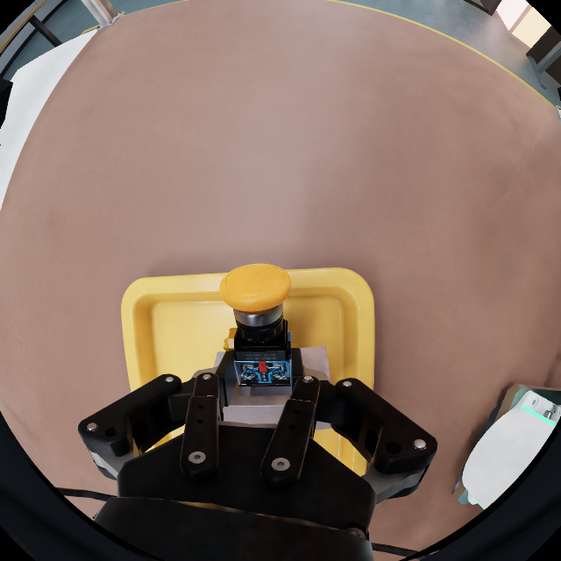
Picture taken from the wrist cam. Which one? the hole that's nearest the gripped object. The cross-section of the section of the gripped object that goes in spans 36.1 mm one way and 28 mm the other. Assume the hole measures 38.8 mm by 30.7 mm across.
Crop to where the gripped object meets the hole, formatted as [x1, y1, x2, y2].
[150, 220, 390, 460]
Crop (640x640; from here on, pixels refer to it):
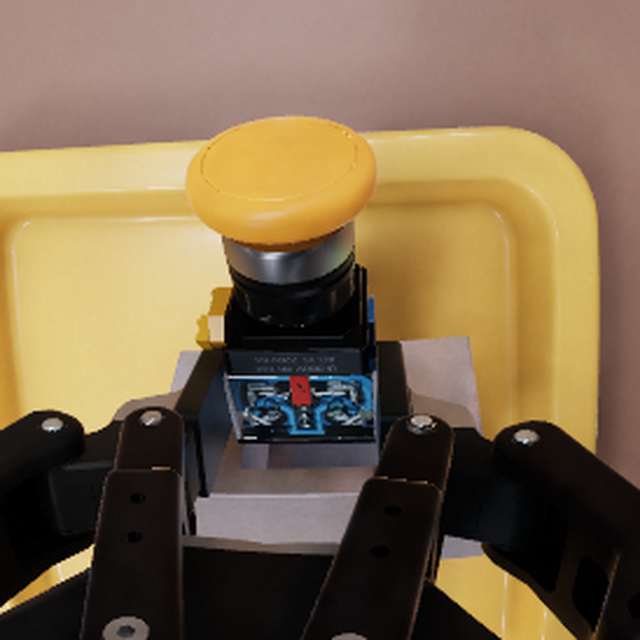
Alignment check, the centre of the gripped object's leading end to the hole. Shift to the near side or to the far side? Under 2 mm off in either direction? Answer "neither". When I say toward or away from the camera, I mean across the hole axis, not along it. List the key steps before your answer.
Leading end at [310, 402], hole at [312, 424]
Gap along the axis ≈ 15.8 mm
Pushed straight in, it lands at [319, 435]
Its miss has a component of 12.4 px to the near side
Scale that way ≈ 2.76 px/mm
Offset = 12.4 / 2.76 = 4.5 mm
=> Far side
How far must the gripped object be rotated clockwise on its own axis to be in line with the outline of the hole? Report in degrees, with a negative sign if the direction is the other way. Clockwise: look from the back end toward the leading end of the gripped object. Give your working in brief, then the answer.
Across its leading end, its midline runs from [244, 402] to [378, 401]
Matched to the hole, that would run from [244, 401] to [378, 401]
So it's rolled about 1° counterclockwise
=> 1
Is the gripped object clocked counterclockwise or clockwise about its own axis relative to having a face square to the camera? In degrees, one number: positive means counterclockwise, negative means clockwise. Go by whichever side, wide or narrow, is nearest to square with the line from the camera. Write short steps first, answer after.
Across its leading end, its midline runs from [244, 402] to [378, 401]
Square to the camera, that would run from [243, 410] to [377, 393]
So it's rolled about 9° clockwise
=> -9
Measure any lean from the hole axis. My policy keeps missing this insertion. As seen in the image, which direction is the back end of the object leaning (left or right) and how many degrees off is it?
Right, 4 degrees
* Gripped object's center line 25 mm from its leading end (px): [301, 339]
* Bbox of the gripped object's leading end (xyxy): [238, 362, 379, 443]
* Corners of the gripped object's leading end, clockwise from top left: [249, 364], [376, 362], [379, 443], [238, 443]
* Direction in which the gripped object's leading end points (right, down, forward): [0.05, 0.85, 0.52]
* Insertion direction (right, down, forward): [0.11, 0.84, 0.53]
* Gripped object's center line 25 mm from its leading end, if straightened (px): [294, 341]
